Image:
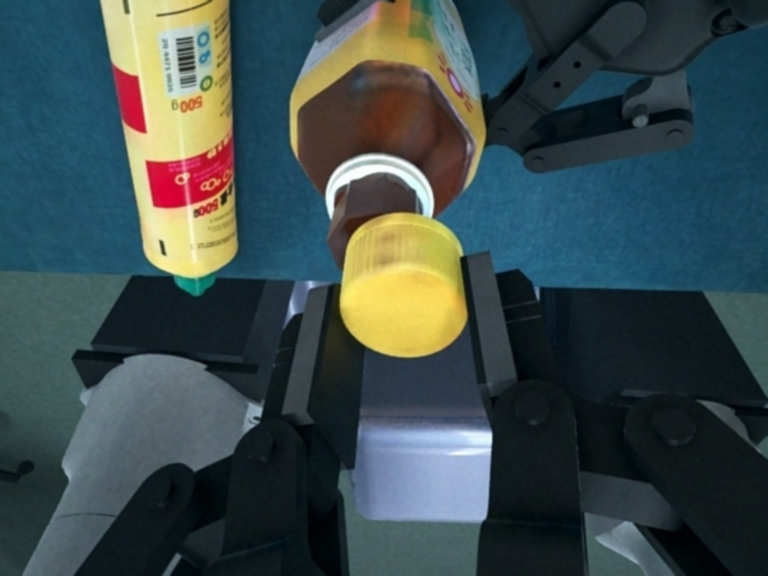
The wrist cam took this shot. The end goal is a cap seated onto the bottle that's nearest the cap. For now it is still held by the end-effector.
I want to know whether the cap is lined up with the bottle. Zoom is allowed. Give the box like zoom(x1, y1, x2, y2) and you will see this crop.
zoom(320, 160, 560, 400)
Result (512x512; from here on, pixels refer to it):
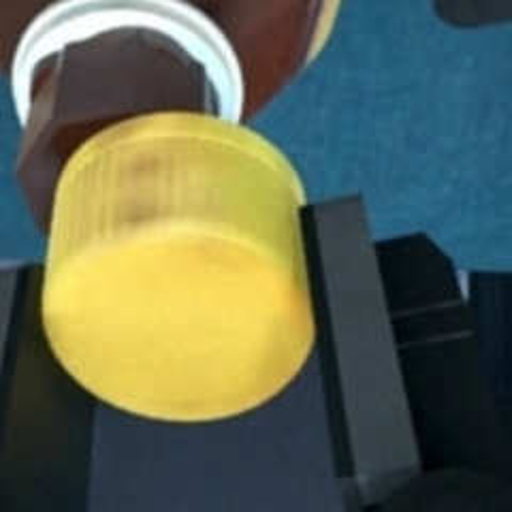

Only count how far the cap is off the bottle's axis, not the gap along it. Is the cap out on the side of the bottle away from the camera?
Yes

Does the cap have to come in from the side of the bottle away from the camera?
Yes

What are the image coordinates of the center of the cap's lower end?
(177, 217)

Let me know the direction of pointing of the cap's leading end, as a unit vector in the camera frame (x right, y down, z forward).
[0.04, -0.68, 0.74]

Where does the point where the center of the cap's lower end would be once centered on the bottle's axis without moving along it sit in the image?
(116, 204)

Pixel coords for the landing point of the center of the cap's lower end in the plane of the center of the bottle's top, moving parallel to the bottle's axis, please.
(178, 200)

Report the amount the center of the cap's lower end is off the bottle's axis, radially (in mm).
7.3 mm
